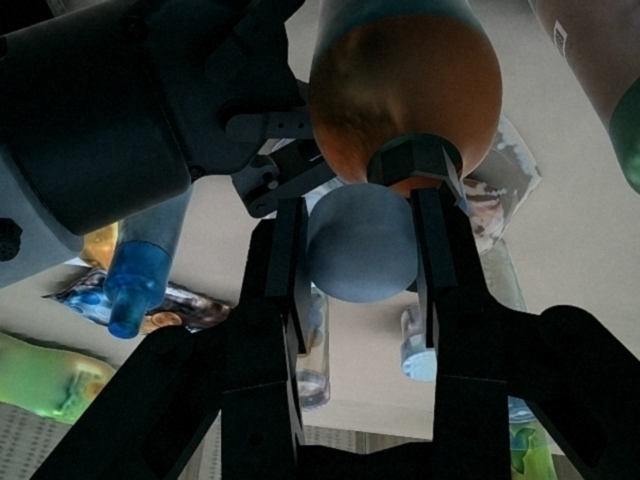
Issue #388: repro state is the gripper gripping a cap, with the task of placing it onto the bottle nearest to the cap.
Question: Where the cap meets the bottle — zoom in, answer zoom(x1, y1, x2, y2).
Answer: zoom(220, 50, 550, 380)
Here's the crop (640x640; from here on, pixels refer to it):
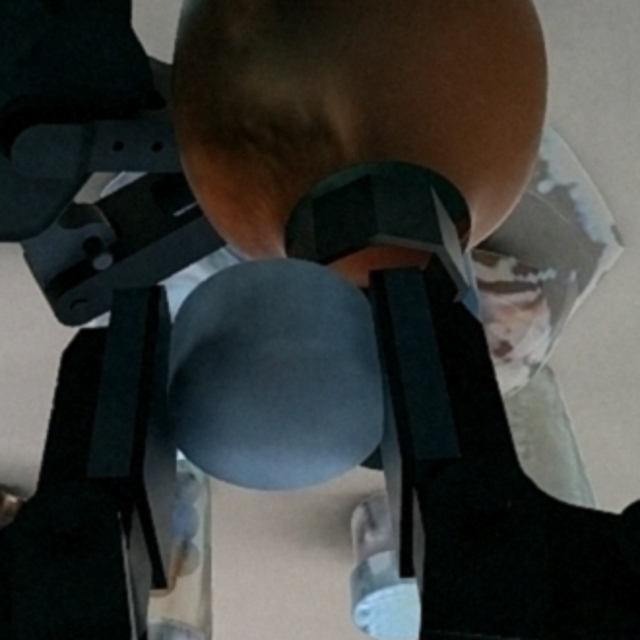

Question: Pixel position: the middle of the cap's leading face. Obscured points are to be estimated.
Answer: [274, 335]

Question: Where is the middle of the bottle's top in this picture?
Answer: [383, 298]

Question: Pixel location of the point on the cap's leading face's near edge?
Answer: [261, 254]

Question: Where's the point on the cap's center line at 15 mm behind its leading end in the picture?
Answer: [277, 410]

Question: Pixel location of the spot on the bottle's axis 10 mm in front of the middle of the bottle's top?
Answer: [391, 349]

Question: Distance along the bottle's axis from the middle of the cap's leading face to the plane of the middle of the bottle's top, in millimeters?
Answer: 3.6 mm

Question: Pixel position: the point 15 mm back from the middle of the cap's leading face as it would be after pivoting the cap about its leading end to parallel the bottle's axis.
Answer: [279, 415]

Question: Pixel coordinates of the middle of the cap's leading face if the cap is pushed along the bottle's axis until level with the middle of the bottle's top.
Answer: [273, 318]

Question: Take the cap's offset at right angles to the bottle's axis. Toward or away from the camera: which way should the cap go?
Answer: Toward the camera

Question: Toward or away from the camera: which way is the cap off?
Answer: Away from the camera

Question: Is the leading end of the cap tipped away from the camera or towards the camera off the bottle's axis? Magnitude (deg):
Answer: Away, 3 deg

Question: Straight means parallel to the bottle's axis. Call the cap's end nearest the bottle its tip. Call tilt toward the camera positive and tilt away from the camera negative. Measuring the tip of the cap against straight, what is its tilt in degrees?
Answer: -3°
